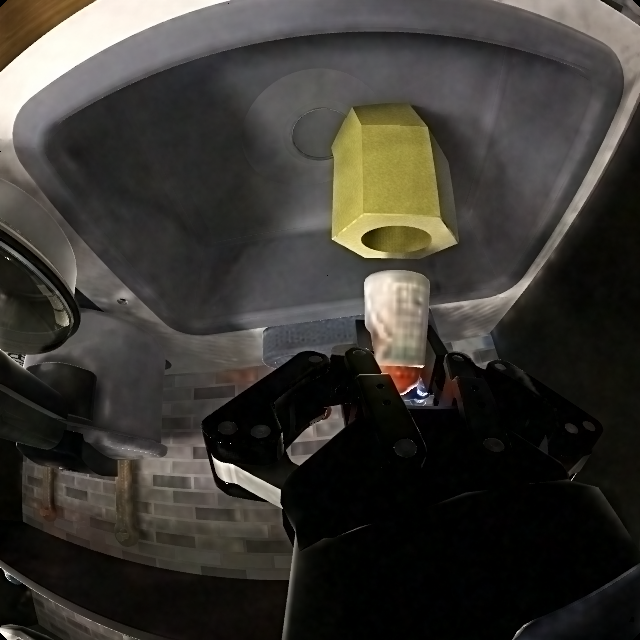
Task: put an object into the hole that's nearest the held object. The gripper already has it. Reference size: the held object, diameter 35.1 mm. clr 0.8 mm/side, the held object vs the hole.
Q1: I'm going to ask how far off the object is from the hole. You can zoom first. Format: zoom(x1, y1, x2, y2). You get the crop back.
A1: zoom(260, 150, 520, 410)
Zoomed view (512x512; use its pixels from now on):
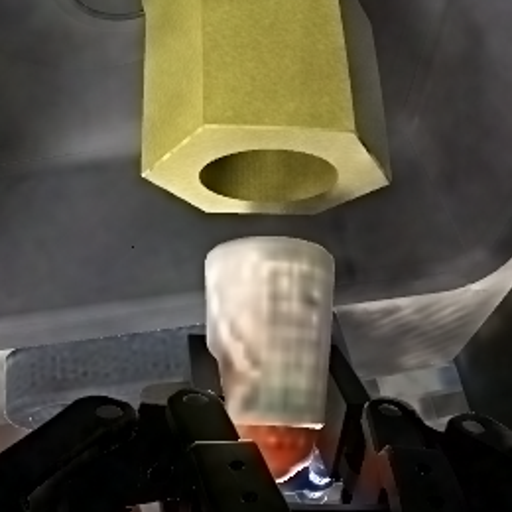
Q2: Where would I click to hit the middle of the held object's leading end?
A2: [270, 255]
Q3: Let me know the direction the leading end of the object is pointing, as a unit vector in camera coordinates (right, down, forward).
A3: [0.07, -0.98, 0.17]
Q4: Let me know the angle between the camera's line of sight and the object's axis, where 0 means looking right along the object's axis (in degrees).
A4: 72
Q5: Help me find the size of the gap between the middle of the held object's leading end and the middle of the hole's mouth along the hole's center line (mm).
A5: 18
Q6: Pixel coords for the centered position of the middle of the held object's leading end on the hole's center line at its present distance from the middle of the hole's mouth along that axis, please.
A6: [270, 243]
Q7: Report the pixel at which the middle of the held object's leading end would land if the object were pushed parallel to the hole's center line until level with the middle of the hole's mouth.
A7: [268, 193]
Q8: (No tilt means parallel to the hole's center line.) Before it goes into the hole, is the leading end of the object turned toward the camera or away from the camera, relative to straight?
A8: away
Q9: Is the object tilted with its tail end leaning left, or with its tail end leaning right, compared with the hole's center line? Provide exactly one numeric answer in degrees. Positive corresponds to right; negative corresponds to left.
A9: -1
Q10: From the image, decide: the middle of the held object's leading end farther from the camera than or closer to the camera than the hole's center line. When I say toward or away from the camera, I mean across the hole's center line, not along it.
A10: farther
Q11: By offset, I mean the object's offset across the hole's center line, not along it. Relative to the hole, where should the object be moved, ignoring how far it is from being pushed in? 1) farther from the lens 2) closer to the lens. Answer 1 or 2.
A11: 2
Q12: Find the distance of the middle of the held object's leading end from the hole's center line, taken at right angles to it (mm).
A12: 11
